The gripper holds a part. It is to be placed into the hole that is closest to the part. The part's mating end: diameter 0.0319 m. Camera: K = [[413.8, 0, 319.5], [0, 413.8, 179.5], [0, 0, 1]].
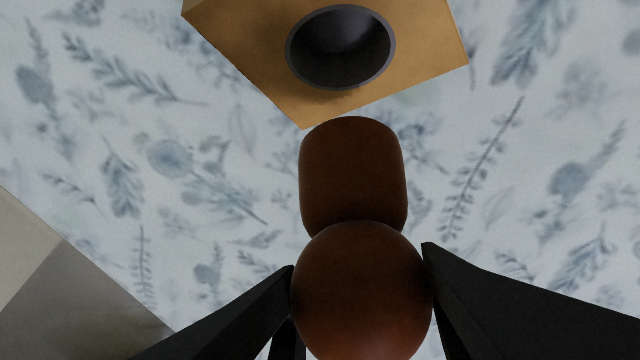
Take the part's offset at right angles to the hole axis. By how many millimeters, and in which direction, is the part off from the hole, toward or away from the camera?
10.8 mm away from the camera
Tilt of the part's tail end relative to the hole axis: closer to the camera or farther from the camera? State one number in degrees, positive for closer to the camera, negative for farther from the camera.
2
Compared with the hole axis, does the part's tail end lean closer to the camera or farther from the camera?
closer
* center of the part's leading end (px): [348, 145]
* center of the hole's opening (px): [340, 52]
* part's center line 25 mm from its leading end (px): [354, 215]
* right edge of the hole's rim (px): [390, 46]
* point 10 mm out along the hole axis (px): [342, 74]
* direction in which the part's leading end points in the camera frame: [-0.03, -0.84, 0.54]
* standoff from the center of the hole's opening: 30.0 mm
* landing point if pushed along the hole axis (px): [342, 75]
